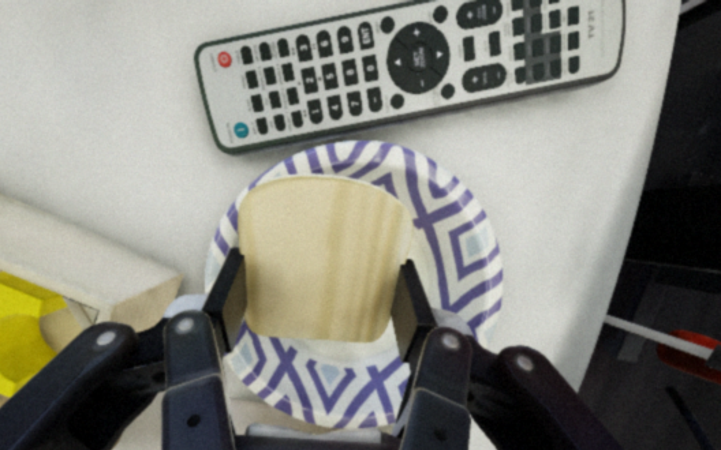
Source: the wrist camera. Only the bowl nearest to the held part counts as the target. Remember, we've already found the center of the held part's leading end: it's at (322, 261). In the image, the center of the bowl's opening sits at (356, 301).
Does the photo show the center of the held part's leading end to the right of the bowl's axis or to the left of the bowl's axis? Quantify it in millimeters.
left, 17.0 mm
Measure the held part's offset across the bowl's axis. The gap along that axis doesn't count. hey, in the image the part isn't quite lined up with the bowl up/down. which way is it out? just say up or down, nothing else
up
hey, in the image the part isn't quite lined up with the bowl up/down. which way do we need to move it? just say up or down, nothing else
down
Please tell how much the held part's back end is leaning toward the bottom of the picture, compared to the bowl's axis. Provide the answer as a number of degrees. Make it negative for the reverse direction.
14
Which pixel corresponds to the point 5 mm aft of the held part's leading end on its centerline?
(322, 266)
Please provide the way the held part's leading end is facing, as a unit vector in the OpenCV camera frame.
[-0.01, -0.43, 0.90]
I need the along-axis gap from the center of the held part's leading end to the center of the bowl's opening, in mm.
16.8 mm
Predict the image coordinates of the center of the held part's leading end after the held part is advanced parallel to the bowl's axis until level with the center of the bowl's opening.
(321, 255)
